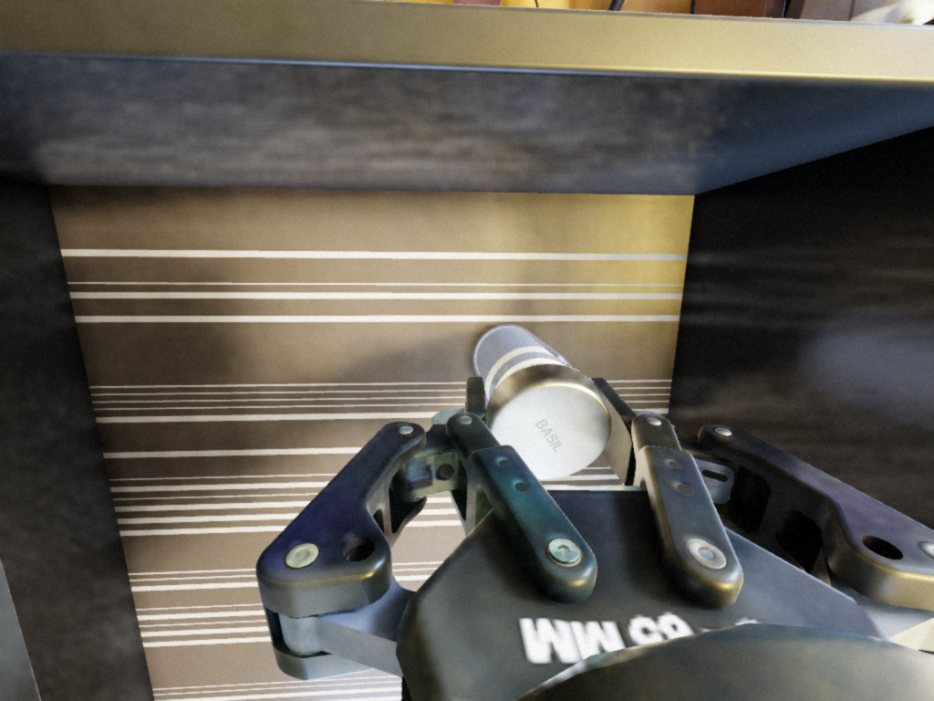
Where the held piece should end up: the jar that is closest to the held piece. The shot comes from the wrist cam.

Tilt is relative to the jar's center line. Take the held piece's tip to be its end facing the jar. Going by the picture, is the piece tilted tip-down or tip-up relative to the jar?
tip-up

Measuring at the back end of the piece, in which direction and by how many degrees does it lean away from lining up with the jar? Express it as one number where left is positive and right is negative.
+2.3°

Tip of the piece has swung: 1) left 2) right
2

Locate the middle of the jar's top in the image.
[532, 394]

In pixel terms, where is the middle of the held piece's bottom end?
[542, 412]

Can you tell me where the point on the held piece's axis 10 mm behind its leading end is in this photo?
[548, 428]

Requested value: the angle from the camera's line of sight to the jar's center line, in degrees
22.6°

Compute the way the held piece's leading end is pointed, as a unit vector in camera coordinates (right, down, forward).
[-0.02, -0.46, 0.89]

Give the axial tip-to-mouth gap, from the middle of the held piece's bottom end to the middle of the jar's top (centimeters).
2.42 cm

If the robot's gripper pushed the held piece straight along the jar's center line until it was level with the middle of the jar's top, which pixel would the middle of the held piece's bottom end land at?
[529, 393]

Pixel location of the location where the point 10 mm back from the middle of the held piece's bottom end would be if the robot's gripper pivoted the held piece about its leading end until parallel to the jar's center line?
[549, 422]

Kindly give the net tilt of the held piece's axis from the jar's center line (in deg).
15.3°
